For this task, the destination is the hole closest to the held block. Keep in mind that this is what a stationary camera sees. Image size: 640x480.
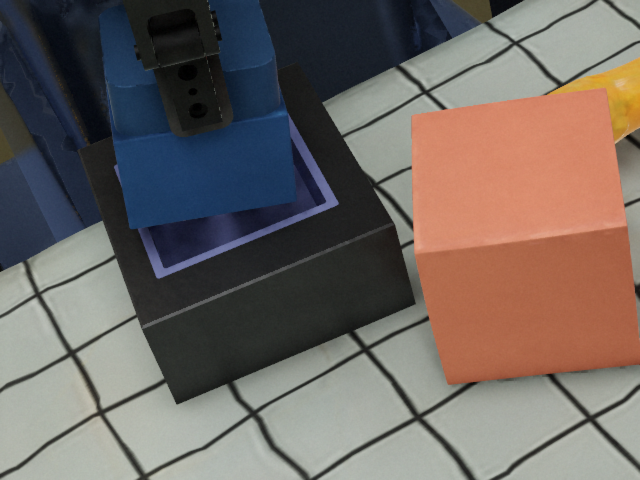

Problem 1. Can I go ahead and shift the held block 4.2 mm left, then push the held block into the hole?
No. That move goes the wrong way. Swing the held block's top 10° left and 4° to the near side, pivoting on its lower end. Roll it 8° counterclockwise, as seen from its top. Shift the held block 4.2 mm right. Then push it straight in.
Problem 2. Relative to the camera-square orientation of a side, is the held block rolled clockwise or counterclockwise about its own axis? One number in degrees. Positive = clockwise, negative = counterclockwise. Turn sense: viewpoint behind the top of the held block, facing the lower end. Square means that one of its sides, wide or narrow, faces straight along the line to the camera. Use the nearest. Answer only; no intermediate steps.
-2
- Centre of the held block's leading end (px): (204, 169)
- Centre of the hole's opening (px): (221, 184)
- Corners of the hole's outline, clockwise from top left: (124, 167), (274, 107), (327, 202), (164, 269)
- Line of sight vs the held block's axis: 56°
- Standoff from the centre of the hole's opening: 9.6 mm
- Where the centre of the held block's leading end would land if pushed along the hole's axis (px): (211, 187)
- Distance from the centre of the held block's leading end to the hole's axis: 4.2 mm
